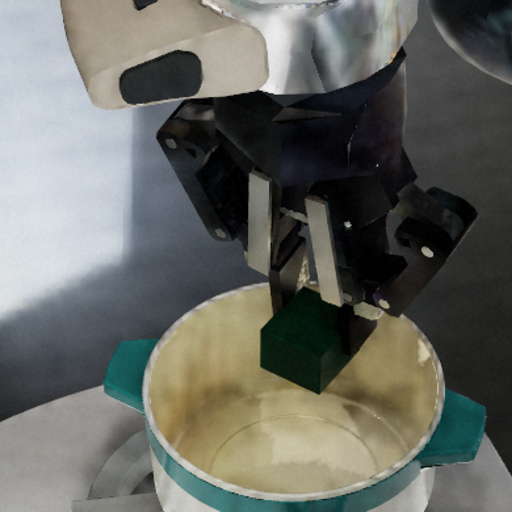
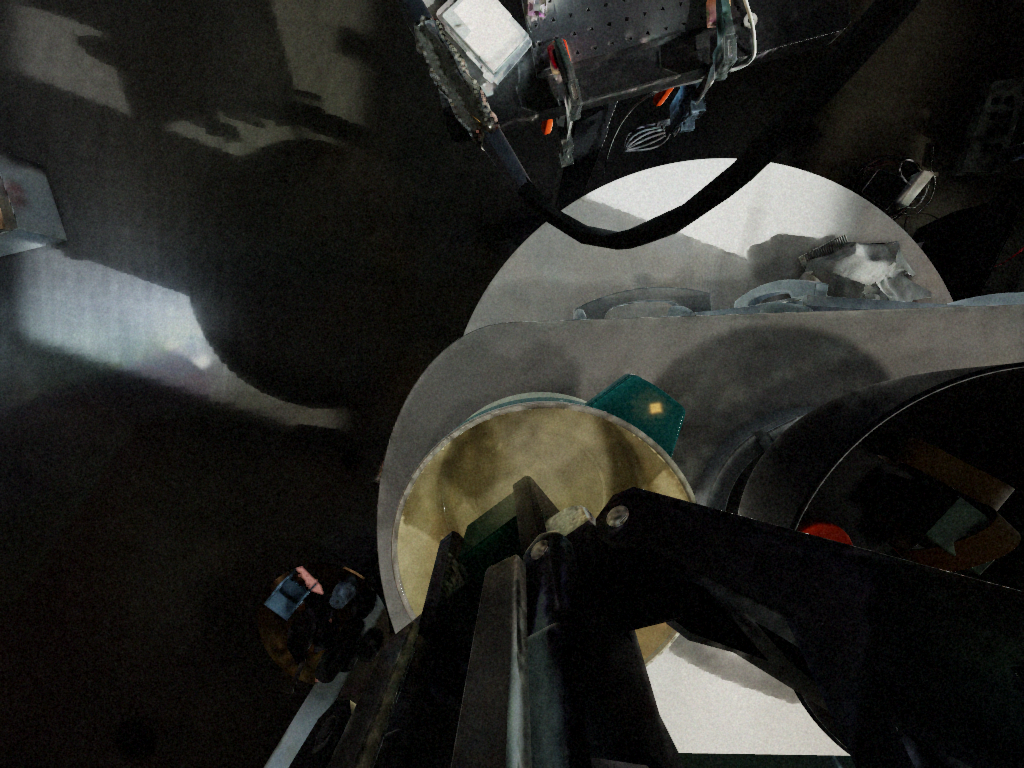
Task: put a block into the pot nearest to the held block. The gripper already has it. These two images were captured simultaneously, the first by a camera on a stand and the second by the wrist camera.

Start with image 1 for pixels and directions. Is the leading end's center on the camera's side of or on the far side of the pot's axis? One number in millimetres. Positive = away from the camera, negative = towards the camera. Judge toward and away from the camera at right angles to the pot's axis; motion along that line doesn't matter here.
12.5
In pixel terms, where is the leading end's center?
(310, 358)
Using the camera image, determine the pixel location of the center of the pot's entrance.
(293, 384)
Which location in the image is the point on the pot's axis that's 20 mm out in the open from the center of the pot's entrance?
(293, 350)
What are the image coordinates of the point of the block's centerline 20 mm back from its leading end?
(310, 324)
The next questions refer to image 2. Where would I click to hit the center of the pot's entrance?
(546, 558)
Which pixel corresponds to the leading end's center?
(522, 535)
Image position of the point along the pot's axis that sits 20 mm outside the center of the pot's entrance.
(550, 594)
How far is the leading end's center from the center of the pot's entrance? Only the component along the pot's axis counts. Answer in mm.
2.4 mm
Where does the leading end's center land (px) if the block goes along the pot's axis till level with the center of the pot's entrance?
(522, 532)
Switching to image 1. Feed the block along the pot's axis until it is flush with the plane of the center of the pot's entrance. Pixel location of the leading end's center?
(310, 362)
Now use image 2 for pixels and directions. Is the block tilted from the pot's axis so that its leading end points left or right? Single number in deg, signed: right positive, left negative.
-0.3
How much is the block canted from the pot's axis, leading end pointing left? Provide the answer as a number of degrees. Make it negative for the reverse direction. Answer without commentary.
0.3
